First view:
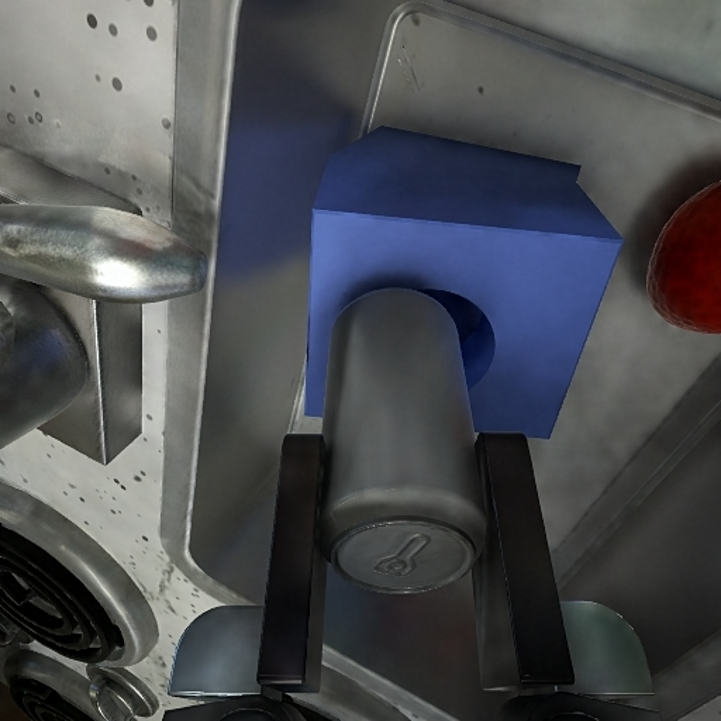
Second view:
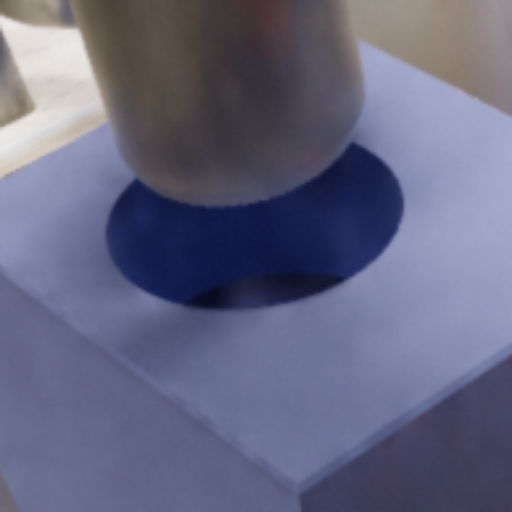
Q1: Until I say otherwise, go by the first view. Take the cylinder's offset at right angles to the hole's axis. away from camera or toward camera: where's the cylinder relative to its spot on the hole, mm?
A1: toward camera, 8 mm
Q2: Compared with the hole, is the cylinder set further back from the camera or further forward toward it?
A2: Further forward
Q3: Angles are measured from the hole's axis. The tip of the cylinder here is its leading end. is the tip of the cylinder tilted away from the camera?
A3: no
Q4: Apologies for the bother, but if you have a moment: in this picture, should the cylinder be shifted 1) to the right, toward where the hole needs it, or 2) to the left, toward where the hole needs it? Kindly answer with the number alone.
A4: 1
